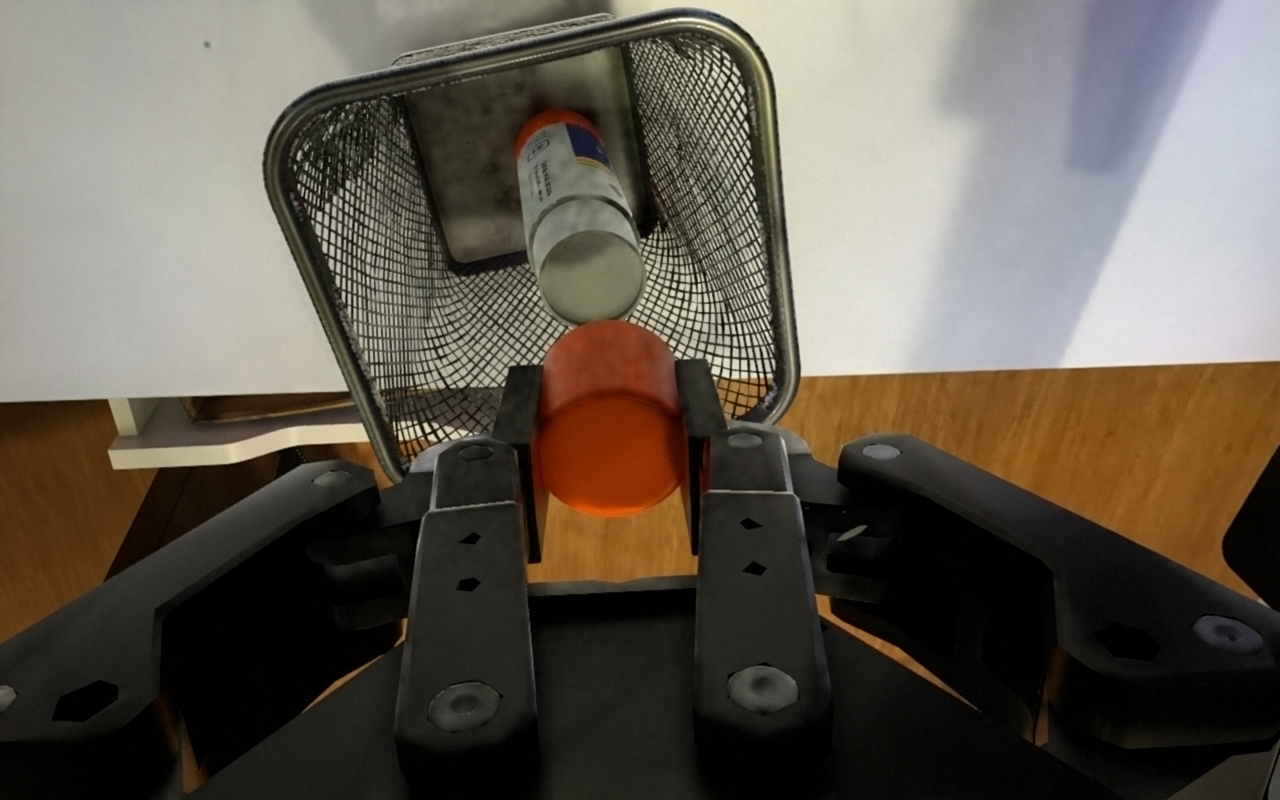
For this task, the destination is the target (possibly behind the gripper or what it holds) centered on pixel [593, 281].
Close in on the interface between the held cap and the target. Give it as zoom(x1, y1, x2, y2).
zoom(470, 150, 840, 520)
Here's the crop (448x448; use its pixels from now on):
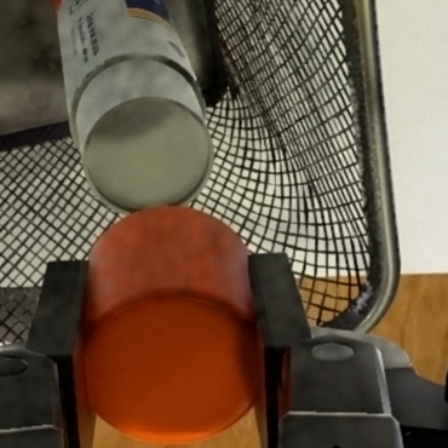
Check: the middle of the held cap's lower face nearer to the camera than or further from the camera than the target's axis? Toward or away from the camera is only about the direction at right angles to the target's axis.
further
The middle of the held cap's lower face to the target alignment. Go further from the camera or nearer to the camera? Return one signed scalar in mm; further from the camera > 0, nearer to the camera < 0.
-7.6
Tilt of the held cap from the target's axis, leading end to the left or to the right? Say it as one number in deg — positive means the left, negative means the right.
-6
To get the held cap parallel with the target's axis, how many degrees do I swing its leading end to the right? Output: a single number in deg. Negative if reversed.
-6
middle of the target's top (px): [149, 159]
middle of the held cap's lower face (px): [169, 281]
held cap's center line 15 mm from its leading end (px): [171, 333]
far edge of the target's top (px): [163, 216]
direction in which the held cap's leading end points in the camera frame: [-0.05, -0.53, 0.84]
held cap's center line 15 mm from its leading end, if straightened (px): [182, 331]
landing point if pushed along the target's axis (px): [149, 198]
